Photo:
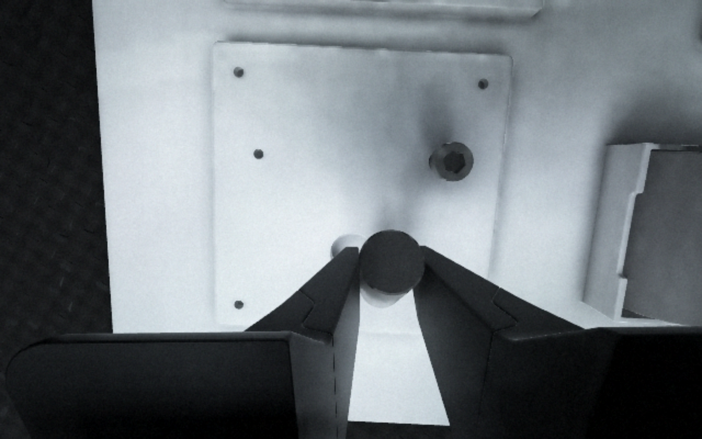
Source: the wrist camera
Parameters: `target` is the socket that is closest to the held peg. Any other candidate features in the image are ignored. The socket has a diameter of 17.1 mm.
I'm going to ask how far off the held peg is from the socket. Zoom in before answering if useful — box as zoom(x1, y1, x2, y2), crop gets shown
zoom(250, 179, 510, 439)
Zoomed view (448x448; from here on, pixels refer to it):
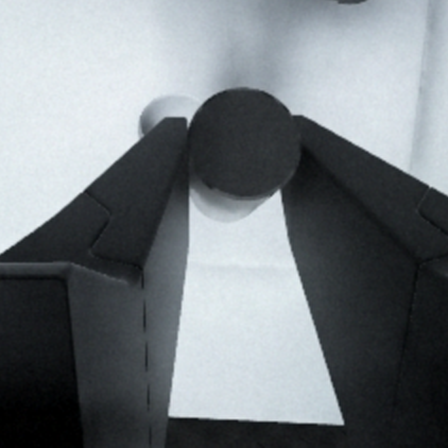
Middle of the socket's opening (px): [175, 129]
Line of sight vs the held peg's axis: 8°
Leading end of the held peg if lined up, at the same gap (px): [175, 142]
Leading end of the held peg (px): [225, 184]
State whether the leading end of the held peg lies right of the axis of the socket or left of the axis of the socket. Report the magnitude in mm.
9.6 mm right
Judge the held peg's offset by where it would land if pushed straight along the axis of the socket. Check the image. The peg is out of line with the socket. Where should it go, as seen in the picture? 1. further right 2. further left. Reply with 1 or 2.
2
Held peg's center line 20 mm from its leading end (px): [231, 171]
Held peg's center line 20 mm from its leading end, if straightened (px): [233, 221]
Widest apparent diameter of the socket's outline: 75 px
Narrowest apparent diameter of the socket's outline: 72 px
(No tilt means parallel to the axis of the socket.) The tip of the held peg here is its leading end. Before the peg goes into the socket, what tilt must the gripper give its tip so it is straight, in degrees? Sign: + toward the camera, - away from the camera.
+27°
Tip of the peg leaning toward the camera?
No
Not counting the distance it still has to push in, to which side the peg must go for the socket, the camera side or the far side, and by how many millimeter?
To the camera side, 10.6 mm.
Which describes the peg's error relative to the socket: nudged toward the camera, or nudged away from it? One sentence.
It's nudged away from the camera.
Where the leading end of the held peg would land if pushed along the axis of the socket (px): [221, 168]
